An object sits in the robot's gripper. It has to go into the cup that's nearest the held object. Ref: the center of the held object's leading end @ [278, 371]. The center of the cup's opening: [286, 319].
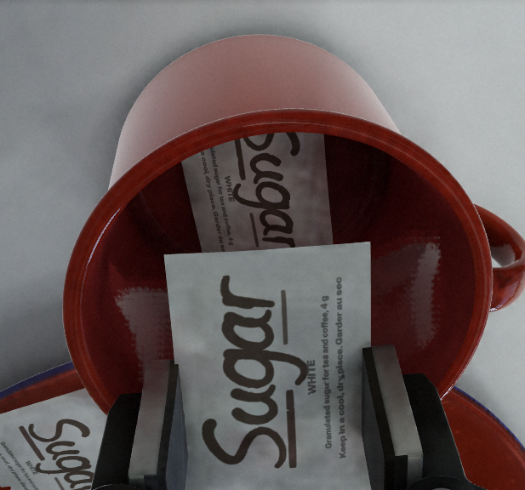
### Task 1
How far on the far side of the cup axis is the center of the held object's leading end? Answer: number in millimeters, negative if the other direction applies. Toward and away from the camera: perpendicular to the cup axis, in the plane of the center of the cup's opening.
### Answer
3
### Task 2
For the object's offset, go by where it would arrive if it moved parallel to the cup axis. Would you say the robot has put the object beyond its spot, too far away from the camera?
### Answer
Yes
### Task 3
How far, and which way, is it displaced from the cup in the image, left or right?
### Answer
4 mm left
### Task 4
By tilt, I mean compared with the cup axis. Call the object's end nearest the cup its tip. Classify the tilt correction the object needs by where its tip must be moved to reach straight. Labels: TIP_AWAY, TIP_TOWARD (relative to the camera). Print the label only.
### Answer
TIP_TOWARD
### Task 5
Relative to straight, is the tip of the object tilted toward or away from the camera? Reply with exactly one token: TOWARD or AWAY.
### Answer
AWAY
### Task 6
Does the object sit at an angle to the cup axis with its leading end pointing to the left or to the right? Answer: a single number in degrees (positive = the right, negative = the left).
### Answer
-0.9
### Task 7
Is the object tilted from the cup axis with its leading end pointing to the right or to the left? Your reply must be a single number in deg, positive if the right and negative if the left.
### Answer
-0.9
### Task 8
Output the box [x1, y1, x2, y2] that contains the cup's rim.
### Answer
[80, 132, 477, 468]
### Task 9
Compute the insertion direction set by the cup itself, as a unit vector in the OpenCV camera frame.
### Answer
[-0.15, -0.48, 0.86]
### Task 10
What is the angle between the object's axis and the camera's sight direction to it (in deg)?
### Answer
34.3
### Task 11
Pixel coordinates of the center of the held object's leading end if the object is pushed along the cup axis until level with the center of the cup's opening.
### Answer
[271, 334]
